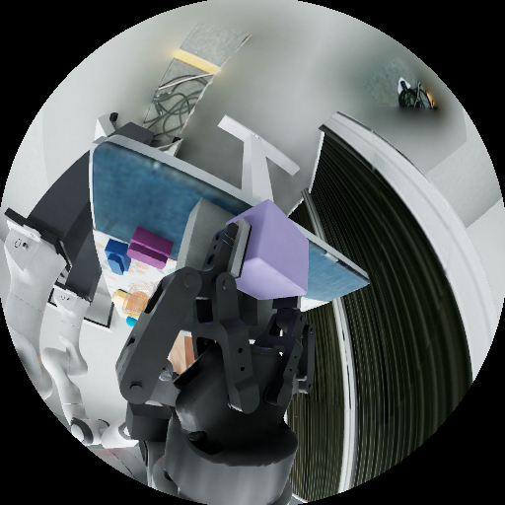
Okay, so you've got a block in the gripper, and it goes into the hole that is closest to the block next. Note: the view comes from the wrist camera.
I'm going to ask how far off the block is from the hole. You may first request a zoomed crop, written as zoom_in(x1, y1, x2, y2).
zoom_in(180, 170, 380, 370)
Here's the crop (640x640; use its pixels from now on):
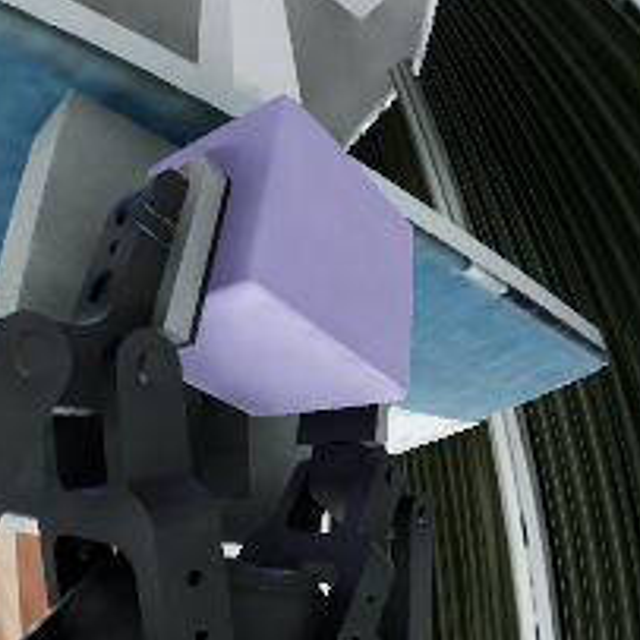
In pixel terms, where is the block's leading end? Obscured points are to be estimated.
[202, 297]
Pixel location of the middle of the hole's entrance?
[169, 400]
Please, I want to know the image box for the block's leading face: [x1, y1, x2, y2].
[91, 170, 280, 417]
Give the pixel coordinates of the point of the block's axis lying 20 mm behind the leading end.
[261, 279]
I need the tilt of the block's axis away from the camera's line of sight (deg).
45
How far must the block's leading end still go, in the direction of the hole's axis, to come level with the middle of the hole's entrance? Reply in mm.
21.2 mm
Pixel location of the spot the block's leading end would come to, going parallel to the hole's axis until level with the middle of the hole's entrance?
[155, 328]
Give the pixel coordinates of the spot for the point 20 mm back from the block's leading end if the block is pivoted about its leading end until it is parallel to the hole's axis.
[255, 263]
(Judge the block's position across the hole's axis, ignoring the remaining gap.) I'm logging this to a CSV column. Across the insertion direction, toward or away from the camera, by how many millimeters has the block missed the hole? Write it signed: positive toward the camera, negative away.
-8.6
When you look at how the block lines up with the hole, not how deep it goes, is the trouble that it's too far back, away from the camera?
Yes
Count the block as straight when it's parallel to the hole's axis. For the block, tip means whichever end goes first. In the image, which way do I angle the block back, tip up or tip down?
Tip down
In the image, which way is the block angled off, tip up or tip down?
Tip up
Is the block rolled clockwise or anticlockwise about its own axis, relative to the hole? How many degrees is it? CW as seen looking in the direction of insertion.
6° clockwise
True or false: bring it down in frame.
True
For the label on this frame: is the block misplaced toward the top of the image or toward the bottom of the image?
Top
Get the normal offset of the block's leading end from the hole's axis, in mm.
21.0
